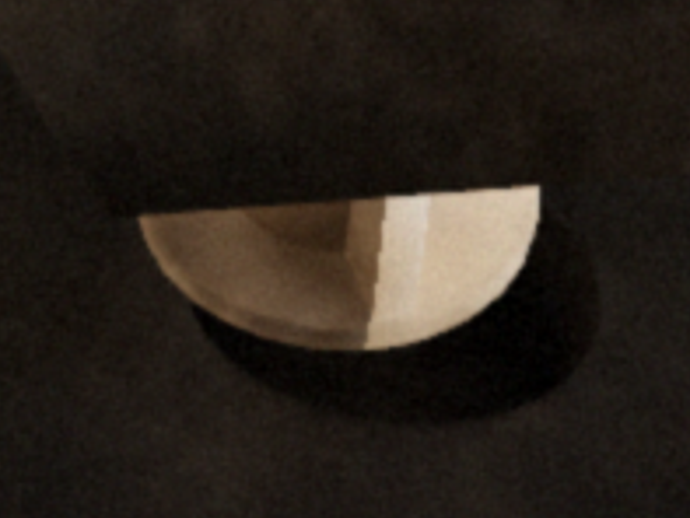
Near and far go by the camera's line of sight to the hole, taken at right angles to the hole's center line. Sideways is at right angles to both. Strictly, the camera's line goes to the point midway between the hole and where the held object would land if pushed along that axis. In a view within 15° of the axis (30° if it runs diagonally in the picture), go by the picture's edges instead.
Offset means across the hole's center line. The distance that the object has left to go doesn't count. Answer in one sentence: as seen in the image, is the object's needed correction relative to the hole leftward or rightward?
Its needed correction is rightward.
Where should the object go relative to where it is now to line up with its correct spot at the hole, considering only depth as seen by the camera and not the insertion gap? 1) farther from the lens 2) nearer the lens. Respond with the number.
2
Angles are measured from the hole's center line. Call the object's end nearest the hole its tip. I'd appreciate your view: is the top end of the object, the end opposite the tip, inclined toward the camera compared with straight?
Yes
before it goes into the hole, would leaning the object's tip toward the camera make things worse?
no
